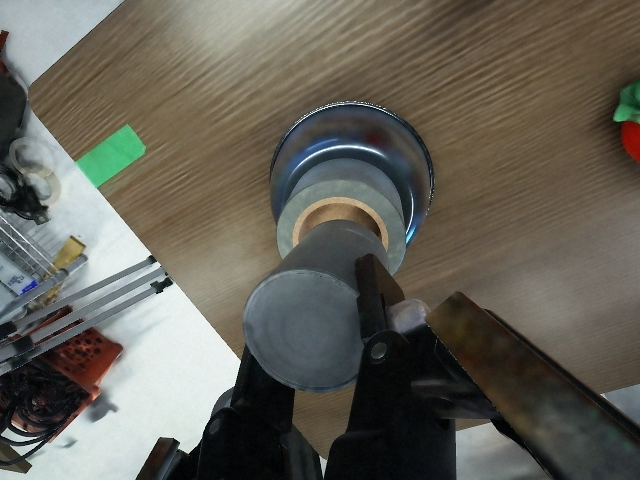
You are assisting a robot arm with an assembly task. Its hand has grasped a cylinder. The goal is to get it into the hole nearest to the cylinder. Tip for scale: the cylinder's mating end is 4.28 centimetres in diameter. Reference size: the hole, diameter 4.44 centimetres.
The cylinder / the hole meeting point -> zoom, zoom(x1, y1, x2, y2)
zoom(170, 80, 520, 430)
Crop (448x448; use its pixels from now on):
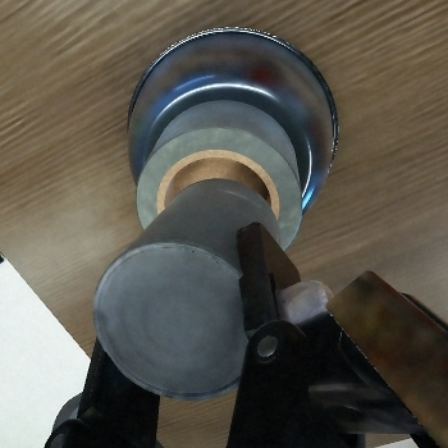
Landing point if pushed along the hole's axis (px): [225, 201]
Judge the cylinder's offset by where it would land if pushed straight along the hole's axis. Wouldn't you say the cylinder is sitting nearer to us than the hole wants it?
Yes
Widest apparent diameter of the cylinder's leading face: 120 px
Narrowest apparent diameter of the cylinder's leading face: 110 px
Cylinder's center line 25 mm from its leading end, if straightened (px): [213, 275]
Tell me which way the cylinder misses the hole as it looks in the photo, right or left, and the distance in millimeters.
Right, 2.7 millimeters
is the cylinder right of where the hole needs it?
yes
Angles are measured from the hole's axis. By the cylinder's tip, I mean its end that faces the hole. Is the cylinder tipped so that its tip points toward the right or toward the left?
Its tip points toward the right.
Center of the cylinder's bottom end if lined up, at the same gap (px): [211, 242]
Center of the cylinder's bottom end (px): [219, 235]
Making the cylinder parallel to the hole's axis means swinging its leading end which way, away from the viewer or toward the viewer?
Toward
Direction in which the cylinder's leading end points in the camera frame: [0.22, -0.28, 0.93]
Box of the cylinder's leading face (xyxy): [162, 178, 280, 290]
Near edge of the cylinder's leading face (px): [230, 179]
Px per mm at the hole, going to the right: 2.4
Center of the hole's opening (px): [217, 207]
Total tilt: 11 degrees
